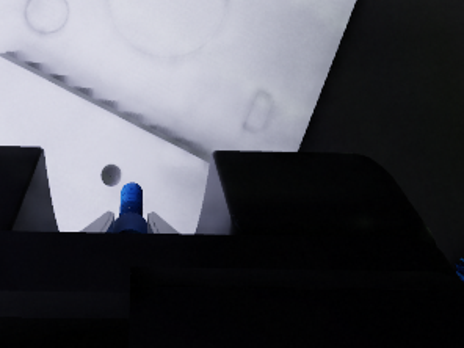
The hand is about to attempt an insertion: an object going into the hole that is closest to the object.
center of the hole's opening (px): [111, 175]
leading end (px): [131, 191]
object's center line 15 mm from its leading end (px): [130, 219]
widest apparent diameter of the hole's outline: 22 px
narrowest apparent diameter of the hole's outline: 20 px
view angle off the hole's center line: 16 deg
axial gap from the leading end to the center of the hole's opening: 33 mm
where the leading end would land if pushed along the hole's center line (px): [131, 166]
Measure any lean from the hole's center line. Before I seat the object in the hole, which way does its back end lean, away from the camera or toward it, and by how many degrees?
Away from the camera, by 16 degrees.
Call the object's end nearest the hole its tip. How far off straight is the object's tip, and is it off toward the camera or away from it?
16°, toward the camera
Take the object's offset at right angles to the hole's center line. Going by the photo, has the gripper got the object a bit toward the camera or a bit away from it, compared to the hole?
A bit toward the camera, 4 mm.
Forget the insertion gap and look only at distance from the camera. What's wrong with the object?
Too close to the camera.
